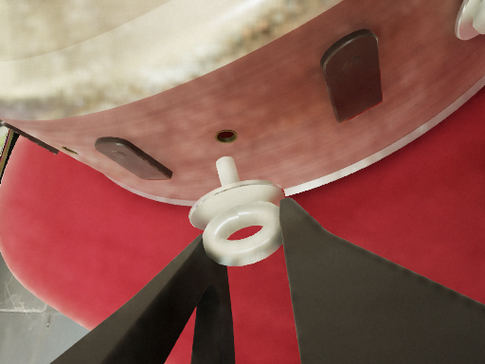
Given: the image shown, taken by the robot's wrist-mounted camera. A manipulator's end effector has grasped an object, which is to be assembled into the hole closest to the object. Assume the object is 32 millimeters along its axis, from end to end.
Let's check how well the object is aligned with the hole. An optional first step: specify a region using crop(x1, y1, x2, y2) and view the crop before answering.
crop(130, 60, 380, 310)
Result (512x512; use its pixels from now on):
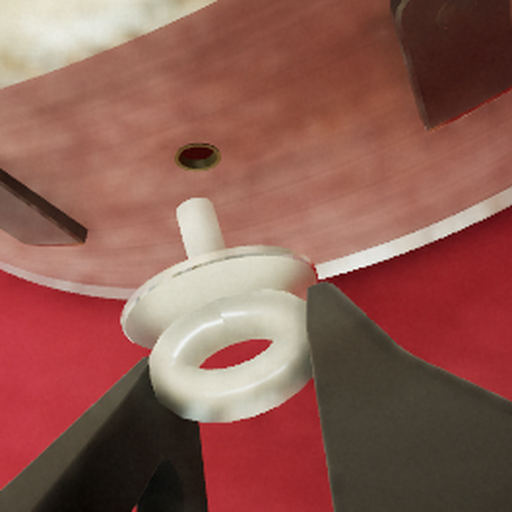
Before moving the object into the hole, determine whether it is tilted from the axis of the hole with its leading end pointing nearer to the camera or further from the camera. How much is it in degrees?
4° further
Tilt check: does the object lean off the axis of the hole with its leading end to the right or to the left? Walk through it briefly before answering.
Leading end at [194, 209]
30 mm back along its center line: [249, 402]
If it were straight, that would be at [204, 413]
The difference has a component of 45.5 px to the right
At about 7.94 px/mm, that's 45.5 / 7.94 = 5.7 mm
Its tail end leans asin(5.7 / 30) = 11° that way, so its leading end points to the left
Answer: left
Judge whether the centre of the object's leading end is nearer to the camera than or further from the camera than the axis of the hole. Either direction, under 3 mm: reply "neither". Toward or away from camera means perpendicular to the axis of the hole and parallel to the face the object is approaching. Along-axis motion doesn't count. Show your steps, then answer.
Leading end at [194, 209], hole at [197, 158]
Gap along the axis ≈ 14.5 mm
Pushed straight in, it lands at [190, 129]
Its miss has a component of 29.2 px nearer to the camera
Scale that way ≈ 3.65 px/mm
Offset = 29.2 / 3.65 = 8.0 mm
Answer: nearer
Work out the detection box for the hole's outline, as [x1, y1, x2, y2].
[179, 147, 216, 169]
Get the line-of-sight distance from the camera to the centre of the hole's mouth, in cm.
10.9 cm
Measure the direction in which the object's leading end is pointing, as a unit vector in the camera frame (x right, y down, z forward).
[-0.26, -0.84, 0.48]
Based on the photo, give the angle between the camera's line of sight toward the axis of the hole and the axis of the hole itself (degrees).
55
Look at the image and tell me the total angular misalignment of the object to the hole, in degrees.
12
